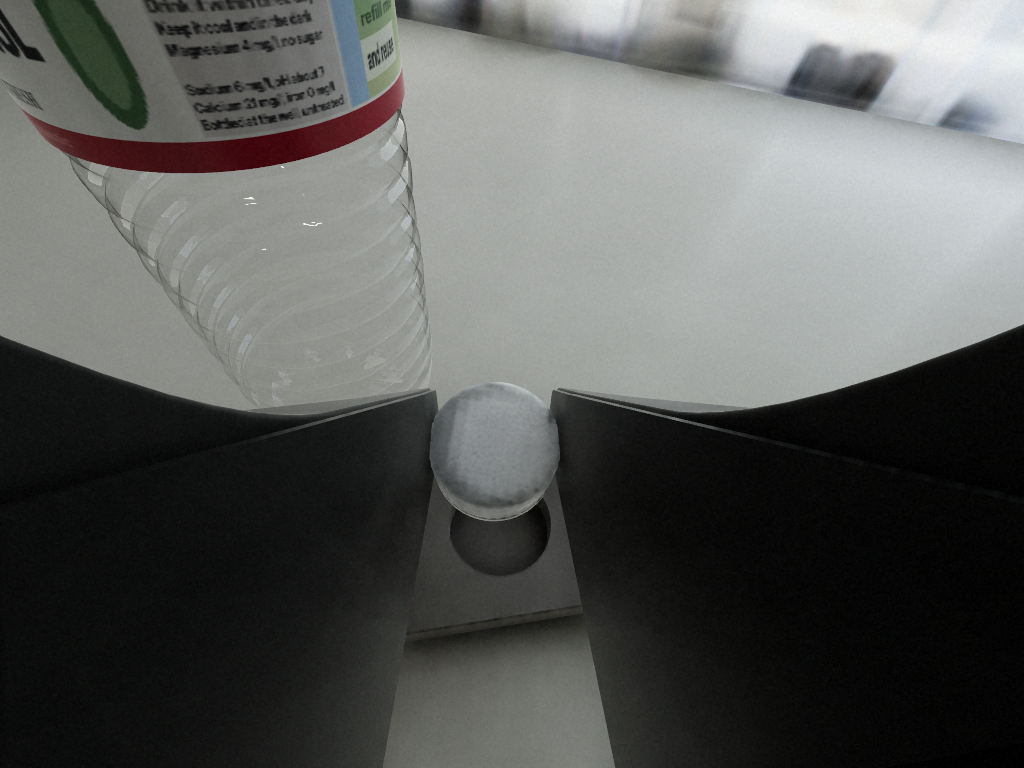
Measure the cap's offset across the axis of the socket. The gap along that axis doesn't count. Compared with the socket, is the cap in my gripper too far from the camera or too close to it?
It's too far from the camera.

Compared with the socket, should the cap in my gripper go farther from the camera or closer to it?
It should go closer to the camera.

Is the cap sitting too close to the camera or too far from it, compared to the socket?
Too far

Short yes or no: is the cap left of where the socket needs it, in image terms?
Yes

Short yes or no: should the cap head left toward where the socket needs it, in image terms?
No

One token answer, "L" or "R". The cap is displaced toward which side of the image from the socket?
L

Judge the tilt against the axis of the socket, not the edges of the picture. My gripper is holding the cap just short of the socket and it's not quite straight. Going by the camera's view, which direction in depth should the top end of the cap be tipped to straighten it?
Away from the camera
